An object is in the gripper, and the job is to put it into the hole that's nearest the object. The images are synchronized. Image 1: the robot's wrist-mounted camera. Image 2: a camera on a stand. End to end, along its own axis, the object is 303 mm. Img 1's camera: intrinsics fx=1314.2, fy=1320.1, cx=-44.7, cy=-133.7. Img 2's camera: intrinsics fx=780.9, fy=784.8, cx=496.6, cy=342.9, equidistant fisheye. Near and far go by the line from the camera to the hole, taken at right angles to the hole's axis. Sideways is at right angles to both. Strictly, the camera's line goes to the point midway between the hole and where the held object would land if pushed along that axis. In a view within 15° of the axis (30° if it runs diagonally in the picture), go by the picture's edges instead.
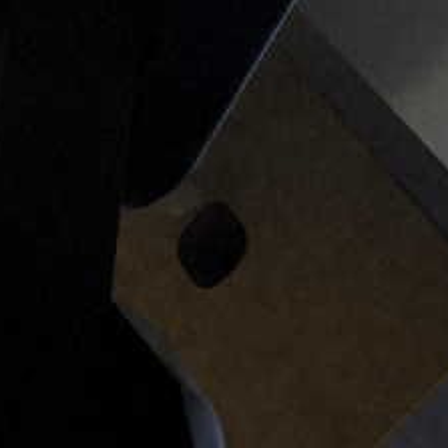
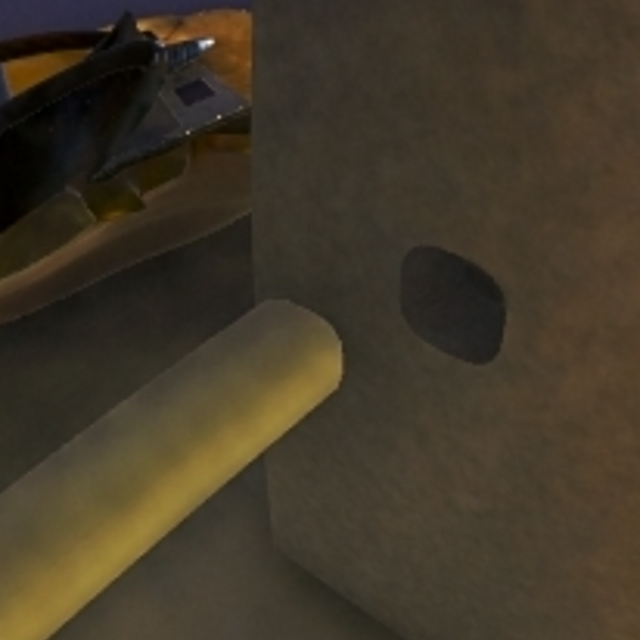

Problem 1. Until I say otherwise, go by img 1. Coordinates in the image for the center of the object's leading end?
(188, 183)
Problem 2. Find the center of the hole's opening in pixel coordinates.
(211, 244)
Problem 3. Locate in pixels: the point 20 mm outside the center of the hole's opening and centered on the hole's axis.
(132, 220)
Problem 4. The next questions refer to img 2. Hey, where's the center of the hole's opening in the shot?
(449, 305)
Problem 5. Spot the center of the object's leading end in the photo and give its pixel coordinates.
(307, 339)
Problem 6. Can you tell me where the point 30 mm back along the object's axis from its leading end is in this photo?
(76, 524)
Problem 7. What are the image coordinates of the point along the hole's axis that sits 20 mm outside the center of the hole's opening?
(318, 396)
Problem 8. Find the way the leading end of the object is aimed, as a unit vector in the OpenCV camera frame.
[0.50, -0.50, 0.71]
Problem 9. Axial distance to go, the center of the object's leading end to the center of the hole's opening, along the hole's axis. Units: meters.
0.013 m
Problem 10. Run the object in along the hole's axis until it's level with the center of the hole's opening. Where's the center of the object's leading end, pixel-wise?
(386, 291)
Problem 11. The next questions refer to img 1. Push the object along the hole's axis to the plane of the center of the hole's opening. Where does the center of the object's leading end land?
(236, 199)
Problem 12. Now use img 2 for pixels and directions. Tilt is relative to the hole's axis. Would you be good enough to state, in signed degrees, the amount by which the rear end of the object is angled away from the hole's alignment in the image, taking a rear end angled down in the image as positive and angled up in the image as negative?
+5°
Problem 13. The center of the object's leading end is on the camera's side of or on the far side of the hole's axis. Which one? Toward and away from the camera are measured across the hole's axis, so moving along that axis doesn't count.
far side
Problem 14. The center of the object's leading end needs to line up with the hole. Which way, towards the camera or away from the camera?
towards
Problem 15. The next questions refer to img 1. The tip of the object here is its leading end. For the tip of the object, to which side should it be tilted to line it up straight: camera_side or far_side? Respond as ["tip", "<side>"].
["tip", "far_side"]
